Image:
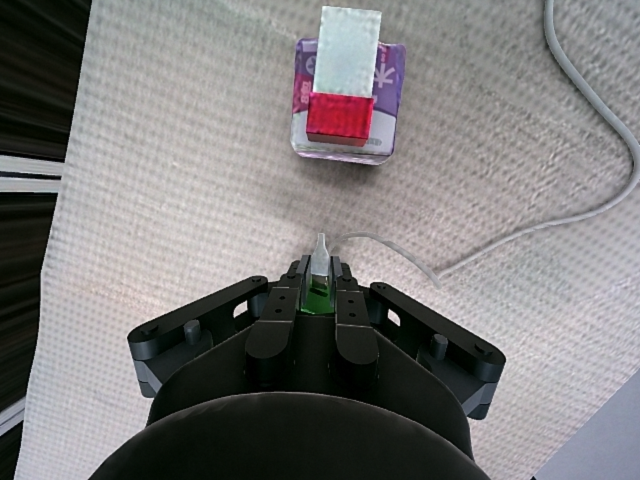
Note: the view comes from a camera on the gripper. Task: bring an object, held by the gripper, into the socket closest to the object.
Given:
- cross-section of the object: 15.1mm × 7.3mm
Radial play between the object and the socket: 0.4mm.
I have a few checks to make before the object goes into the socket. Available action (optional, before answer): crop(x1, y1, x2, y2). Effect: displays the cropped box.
crop(280, 210, 380, 310)
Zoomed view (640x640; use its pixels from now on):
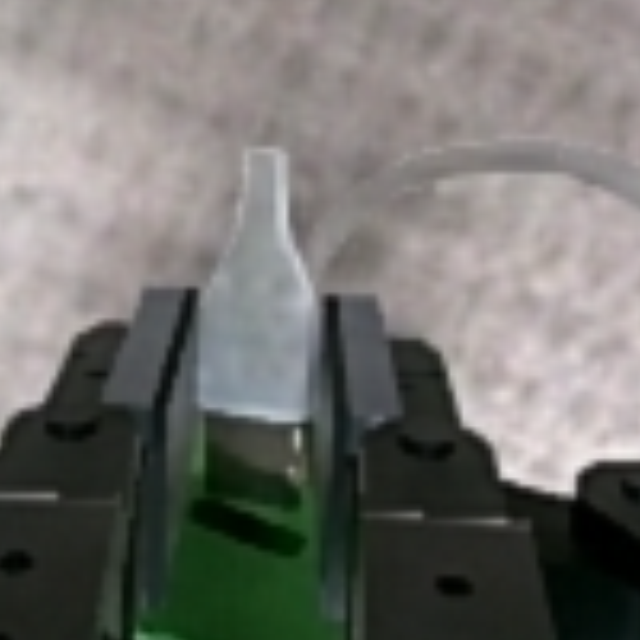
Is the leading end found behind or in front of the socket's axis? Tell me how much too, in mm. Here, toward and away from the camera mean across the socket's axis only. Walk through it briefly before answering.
Leading end at (254, 498), socket at (244, 526)
Gap along the axis ≈ 5.0 mm
Pushed straight in, it lands at (243, 533)
Its miss has a component of 7.1 px toward the viewer
Scale that way ≈ 3.65 px/mm
Offset = 7.1 / 3.65 = 1.9 mm
Final answer: 1.9 mm in front
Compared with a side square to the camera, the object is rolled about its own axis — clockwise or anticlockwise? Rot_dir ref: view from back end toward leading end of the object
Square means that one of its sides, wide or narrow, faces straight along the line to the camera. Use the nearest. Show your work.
Across its leading end, its midline runs from (209, 490) to (299, 506)
Square to the camera, that would run from (206, 496) to (302, 500)
So it's rolled about 19° clockwise
Final answer: Clockwise
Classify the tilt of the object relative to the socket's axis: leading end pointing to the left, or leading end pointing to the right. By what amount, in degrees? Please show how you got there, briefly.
Leading end at (254, 498)
30 mm back along its center line: (261, 266)
If it were straight, that would be at (320, 276)
The difference has a component of 59.6 px to the left
At about 8.32 px/mm, that's 59.6 / 8.32 = 7.2 mm
Its back end leans asin(7.2 / 30) = 14° that way, so its leading end points to the right
Final answer: 14 degrees right
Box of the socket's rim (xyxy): [183, 497, 305, 558]
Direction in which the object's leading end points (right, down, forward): [-0.03, 0.98, 0.20]
